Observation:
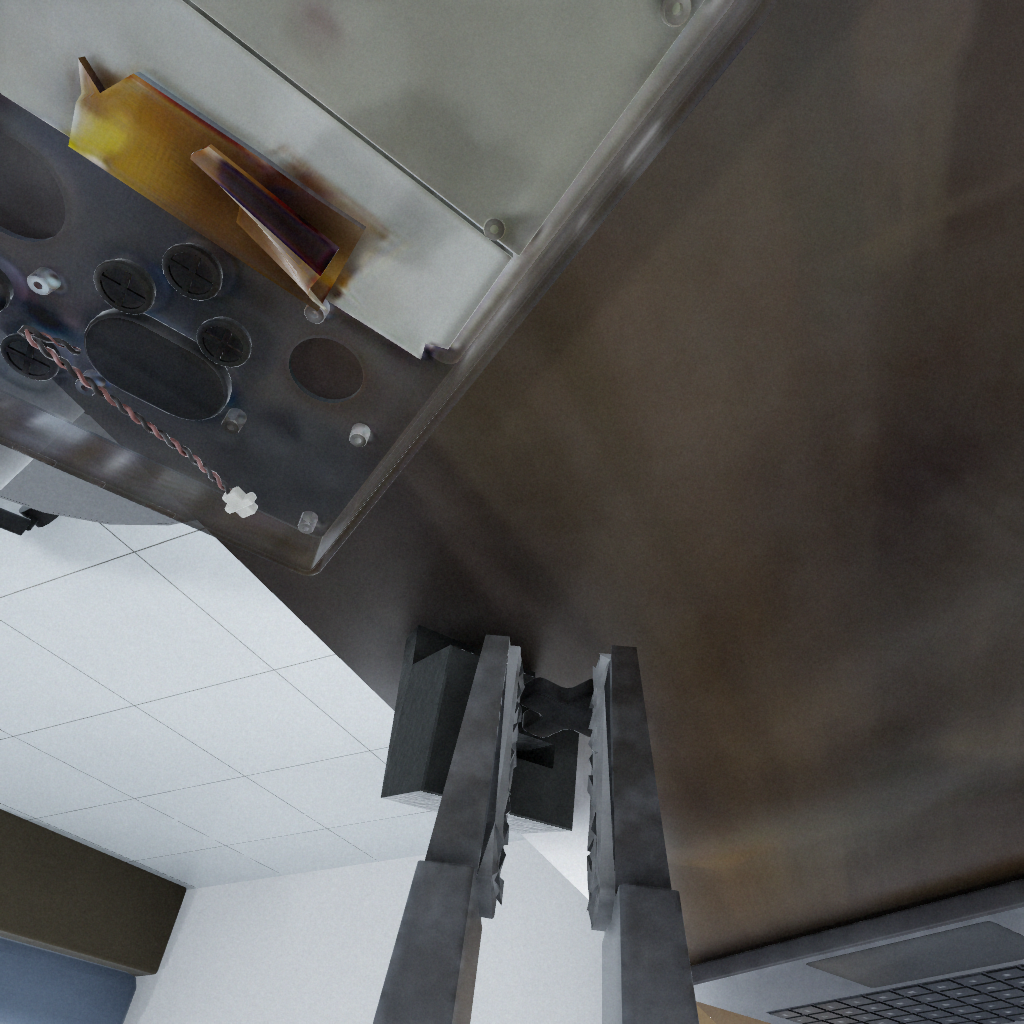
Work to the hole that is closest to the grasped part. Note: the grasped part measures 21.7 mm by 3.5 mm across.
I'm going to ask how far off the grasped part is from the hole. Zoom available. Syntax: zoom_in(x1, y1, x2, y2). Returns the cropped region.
zoom_in(440, 610, 640, 810)
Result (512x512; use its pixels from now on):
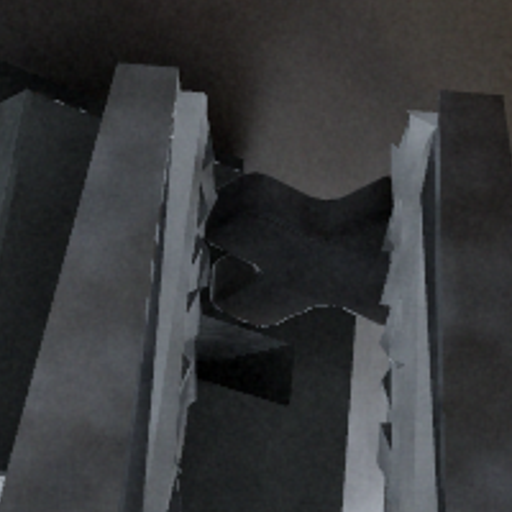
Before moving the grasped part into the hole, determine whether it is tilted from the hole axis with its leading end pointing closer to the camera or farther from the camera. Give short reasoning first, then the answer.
Leading end at (233, 297)
10 mm back along its center line: (319, 257)
If it were straight, that would be at (308, 277)
The difference has a component of 17.3 px farther from the camera
At about 9.82 px/mm, that's 17.3 / 9.82 = 1.8 mm
Its tail end leans asin(1.8 / 10) = 10° that way, so its leading end points closer to the camera
Answer: Closer
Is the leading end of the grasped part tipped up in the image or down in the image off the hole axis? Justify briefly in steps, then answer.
Leading end at (233, 297)
10 mm back along its center line: (319, 257)
If it were straight, that would be at (308, 277)
The difference has a component of 17.3 px up in the image
At about 13.58 px/mm, that's 17.3 / 13.58 = 1.3 mm
Its tail end leans asin(1.3 / 10) = 7° that way, so its leading end points down in the image
Answer: Down
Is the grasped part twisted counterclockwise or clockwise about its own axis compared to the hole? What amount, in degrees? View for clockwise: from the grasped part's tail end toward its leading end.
Clockwise, 3 degrees
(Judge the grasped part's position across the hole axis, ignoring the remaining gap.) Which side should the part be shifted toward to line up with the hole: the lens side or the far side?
the far side
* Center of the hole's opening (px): (184, 341)
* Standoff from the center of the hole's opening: 9.3 mm
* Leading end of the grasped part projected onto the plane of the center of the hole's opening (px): (170, 314)
